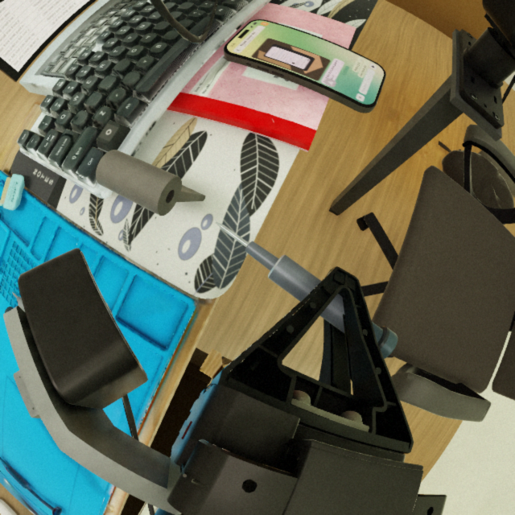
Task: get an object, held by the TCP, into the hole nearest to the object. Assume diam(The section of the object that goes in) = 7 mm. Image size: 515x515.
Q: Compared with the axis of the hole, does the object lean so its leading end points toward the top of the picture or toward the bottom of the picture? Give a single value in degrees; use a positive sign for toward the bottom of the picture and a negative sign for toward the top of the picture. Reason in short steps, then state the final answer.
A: Leading end at [216, 222]
50 mm back along its center line: [299, 282]
If it were straight, that would be at [307, 267]
The difference has a component of 16.4 px toward the bottom of the picture
At about 2.1 px/mm, that's 16.4 / 2.1 = 7.8 mm
Its tail end leans asin(7.8 / 50) = 9° that way, so its leading end points toward the top of the picture
Answer: -9

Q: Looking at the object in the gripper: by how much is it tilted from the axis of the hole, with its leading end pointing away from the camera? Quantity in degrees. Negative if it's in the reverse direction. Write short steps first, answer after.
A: If it were straight, the object would be seen about 77° from end-on
It's seen about 70° from end-on
Its tail end leans 77 - 70 = 7° nearer to the camera, so its leading end points further from the camera
Answer: 7

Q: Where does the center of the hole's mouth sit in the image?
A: [170, 196]

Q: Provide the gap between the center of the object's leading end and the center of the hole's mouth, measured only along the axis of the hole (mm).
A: 30.2 mm

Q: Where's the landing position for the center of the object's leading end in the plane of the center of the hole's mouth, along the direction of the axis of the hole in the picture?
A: [166, 198]
